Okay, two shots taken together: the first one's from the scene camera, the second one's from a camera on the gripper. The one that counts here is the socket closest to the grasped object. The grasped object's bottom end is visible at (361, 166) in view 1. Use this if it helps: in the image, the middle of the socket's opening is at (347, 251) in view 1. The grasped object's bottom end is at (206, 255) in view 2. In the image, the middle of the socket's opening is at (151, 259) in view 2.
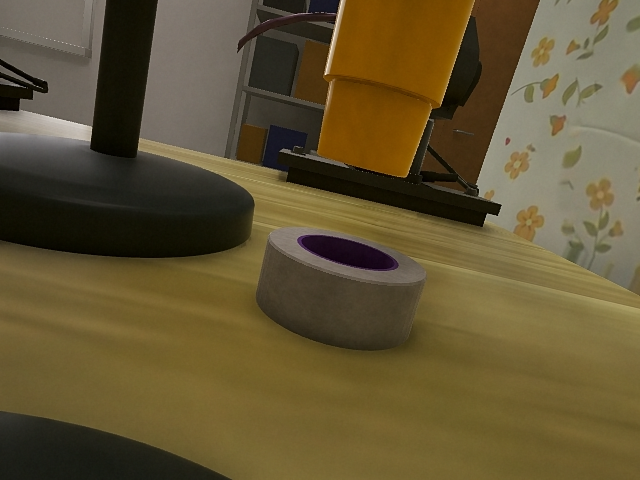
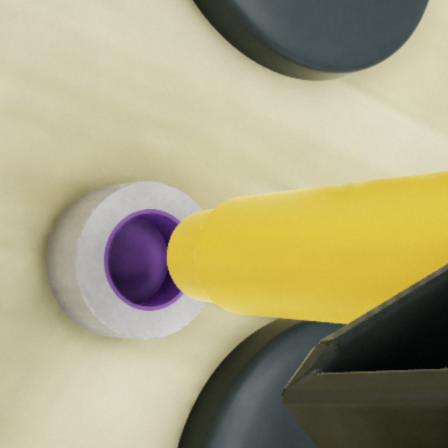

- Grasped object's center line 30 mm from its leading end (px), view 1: (393, 46)
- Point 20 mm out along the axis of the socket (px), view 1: (366, 181)
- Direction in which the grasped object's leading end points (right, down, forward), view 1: [-0.24, 0.94, 0.22]
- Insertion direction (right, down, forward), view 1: [-0.23, 0.94, 0.23]
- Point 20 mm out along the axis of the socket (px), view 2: (190, 258)
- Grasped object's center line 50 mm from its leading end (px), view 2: (322, 253)
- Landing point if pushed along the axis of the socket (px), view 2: (159, 257)
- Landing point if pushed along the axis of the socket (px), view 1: (339, 250)
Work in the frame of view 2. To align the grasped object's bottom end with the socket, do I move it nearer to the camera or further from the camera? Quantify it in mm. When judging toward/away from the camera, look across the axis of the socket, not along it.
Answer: Nearer, 2.7 mm
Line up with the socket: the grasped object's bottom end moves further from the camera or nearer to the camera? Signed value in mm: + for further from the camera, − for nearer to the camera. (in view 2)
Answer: -2.7
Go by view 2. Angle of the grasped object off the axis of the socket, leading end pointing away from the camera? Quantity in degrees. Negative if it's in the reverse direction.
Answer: 1
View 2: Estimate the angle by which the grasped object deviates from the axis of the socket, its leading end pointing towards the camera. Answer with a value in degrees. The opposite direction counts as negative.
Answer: -1
